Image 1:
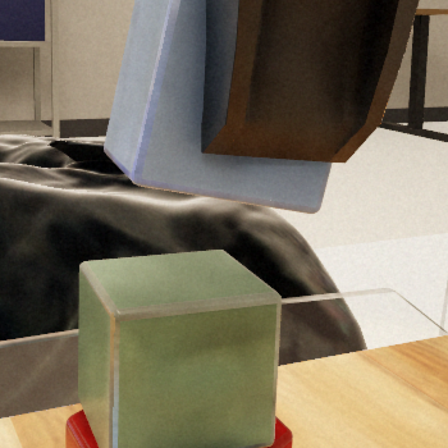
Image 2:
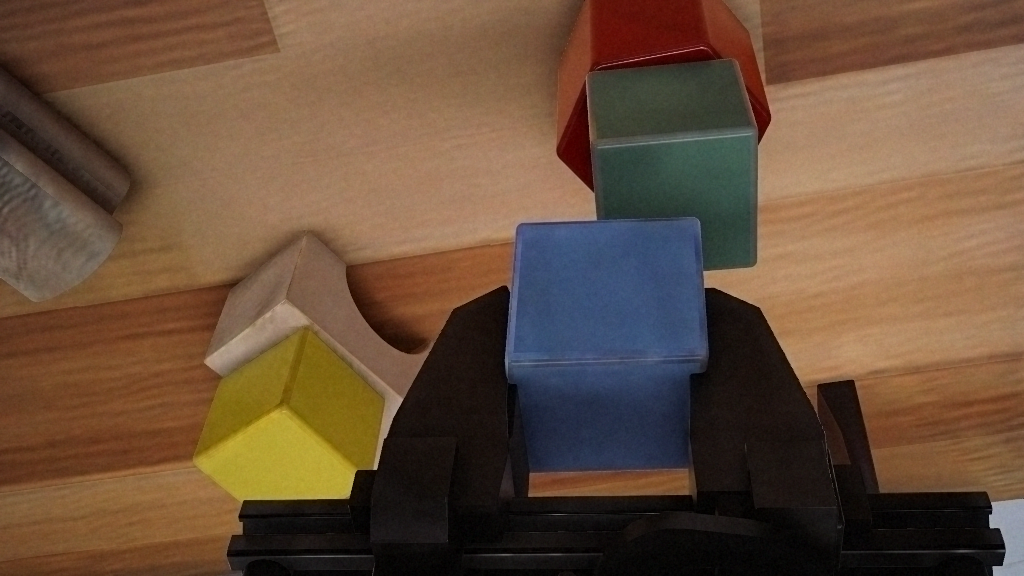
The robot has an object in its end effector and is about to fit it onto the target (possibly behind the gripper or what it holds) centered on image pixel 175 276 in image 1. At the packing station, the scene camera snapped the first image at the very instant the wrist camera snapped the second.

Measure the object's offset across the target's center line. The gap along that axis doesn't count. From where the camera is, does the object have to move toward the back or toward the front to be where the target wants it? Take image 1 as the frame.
back

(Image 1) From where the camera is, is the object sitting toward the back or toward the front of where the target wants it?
front

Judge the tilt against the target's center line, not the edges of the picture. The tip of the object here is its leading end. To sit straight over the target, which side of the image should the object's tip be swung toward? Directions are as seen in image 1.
Right

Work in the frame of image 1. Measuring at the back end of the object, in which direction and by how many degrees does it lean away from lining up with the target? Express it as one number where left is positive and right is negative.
-11°

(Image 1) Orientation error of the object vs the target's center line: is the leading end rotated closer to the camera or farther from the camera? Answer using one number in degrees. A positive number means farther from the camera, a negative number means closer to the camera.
-4

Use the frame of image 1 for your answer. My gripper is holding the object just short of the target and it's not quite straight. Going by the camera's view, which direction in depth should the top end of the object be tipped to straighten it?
Toward the camera

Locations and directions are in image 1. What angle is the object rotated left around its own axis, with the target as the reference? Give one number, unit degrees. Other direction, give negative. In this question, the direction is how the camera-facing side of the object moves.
3

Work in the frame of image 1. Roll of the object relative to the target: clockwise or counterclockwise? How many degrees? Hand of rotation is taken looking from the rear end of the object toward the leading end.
3 degrees clockwise

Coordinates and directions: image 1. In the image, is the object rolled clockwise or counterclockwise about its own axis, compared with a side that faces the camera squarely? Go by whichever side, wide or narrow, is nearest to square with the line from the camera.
counterclockwise
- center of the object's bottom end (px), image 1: (203, 183)
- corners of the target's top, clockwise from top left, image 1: (78, 259), (225, 247), (283, 295), (109, 313)
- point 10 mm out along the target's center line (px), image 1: (175, 221)
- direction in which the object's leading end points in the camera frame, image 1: [-0.21, 0.97, 0.08]
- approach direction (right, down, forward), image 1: [-0.02, 0.99, 0.16]
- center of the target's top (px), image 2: (676, 208)
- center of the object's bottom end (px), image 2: (605, 279)
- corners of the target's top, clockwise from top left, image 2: (590, 141), (760, 128), (756, 270), (599, 281)
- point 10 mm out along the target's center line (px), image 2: (681, 239)
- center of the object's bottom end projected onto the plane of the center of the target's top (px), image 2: (601, 216)
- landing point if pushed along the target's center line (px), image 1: (201, 301)
